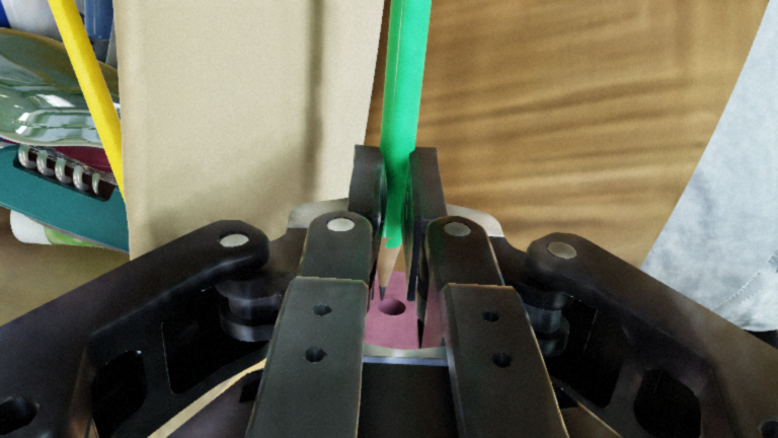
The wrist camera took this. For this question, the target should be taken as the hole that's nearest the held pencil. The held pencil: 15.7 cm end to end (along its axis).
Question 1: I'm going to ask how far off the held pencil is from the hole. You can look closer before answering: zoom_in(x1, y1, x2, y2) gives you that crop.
zoom_in(310, 220, 450, 360)
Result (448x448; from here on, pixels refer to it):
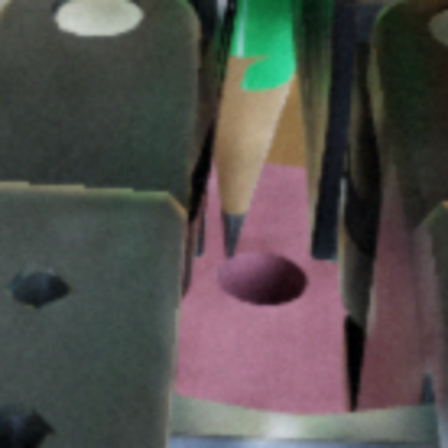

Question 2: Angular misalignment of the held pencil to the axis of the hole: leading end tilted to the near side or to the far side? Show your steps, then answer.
Leading end at x=229, y=257
20 mm back along its center line: x=246, y=77
If it were straight, that would be at x=244, y=65
The difference has a component of 11.5 px to the near side
At about 5.67 px/mm, that's 11.5 / 5.67 = 2.0 mm
Its tail end leans asin(2.0 / 20) = 6° that way, so its leading end points to the far side
Answer: Far side

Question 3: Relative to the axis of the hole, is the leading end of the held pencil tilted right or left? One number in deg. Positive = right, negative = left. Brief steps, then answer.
Leading end at x=229, y=257
20 mm back along its center line: x=246, y=77
If it were straight, that would be at x=244, y=65
The difference has a component of 2.6 px right
At about 11.65 px/mm, that's 2.6 / 11.65 = 0.2 mm
Its tail end leans asin(0.2 / 20) = 1° that way, so its leading end points left
Answer: -1

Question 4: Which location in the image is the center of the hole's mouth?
x=261, y=278

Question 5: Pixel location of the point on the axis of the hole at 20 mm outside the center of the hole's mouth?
x=278, y=88

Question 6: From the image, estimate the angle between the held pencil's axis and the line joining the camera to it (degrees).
50

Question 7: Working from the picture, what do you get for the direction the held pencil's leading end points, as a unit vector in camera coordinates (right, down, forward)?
[-0.08, 0.84, 0.54]

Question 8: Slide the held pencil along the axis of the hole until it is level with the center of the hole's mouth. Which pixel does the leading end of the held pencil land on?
x=227, y=275
